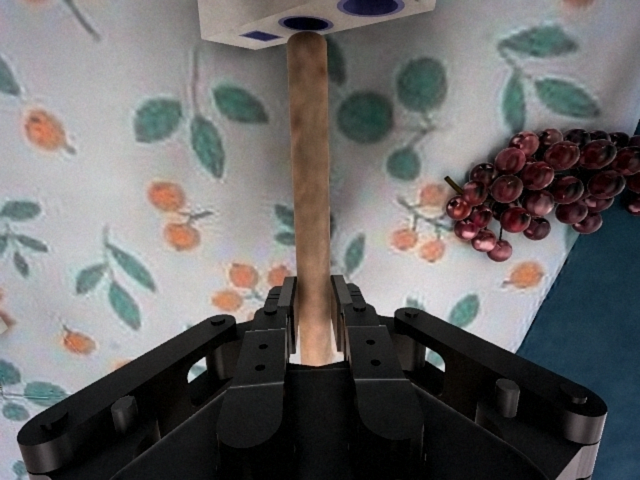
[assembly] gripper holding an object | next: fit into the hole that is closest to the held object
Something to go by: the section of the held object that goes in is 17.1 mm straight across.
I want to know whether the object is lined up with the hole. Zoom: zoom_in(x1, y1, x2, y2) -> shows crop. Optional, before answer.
zoom_in(190, 0, 410, 220)
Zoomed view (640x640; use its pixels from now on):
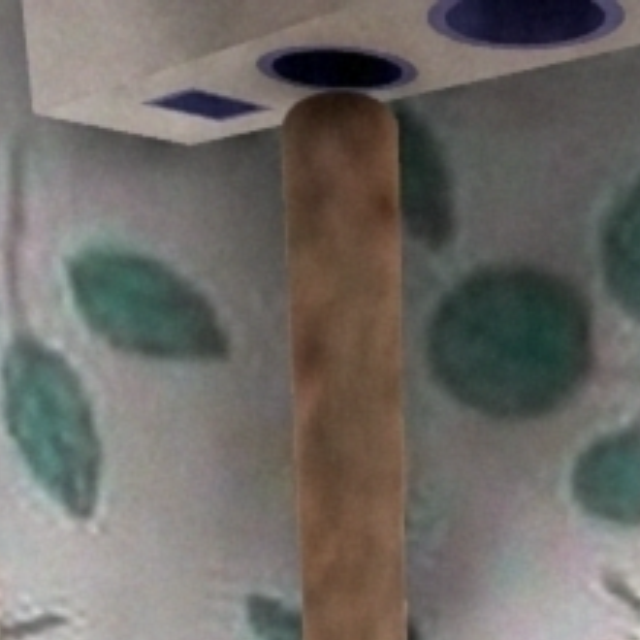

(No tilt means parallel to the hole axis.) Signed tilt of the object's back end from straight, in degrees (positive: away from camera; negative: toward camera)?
-8°

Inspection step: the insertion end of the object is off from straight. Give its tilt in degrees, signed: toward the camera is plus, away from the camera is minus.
-8°

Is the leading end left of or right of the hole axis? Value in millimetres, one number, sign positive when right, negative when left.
0.2

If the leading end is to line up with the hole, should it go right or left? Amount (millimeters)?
left, 0.2 mm

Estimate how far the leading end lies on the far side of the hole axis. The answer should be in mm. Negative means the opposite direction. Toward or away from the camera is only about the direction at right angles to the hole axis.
5.6

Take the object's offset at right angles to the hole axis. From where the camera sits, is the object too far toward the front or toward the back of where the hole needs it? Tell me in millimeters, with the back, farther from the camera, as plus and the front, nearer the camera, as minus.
+5.6 mm

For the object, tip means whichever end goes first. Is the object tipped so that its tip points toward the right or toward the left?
Its tip points toward the left.
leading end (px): [338, 99]
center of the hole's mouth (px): [337, 70]
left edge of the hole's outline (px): [271, 66]
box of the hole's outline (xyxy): [271, 50, 402, 88]
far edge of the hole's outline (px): [337, 88]
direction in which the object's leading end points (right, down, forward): [-0.02, -0.97, -0.25]
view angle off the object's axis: 70 degrees
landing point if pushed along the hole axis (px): [338, 81]
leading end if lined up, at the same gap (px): [337, 88]
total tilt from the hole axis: 9 degrees
